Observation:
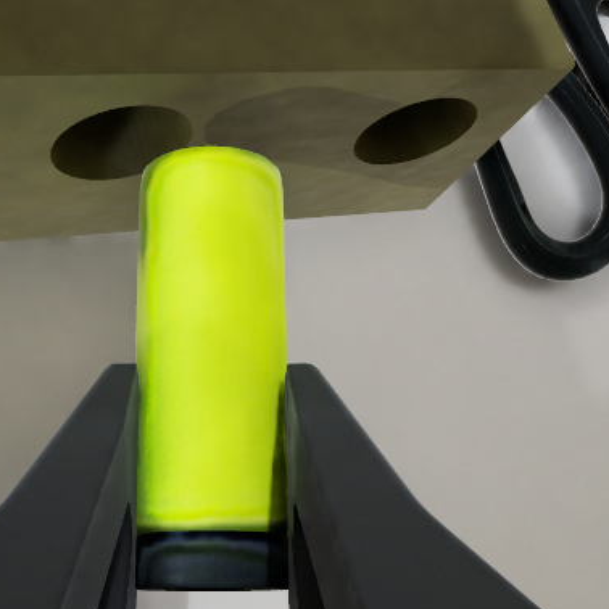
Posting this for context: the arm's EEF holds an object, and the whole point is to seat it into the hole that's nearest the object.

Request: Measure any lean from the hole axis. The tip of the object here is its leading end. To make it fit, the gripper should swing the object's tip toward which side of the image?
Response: Left

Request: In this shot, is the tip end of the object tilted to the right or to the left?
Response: It's tilted to the right.

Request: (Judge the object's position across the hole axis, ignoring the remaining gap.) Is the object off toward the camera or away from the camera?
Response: toward the camera

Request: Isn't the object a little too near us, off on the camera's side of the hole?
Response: Yes

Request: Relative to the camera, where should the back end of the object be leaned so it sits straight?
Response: Toward the camera

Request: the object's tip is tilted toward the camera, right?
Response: yes

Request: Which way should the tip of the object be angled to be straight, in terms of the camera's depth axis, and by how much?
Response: Away from the camera, 3°

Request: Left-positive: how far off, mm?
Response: -10 mm

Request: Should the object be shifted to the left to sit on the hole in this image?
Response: Yes
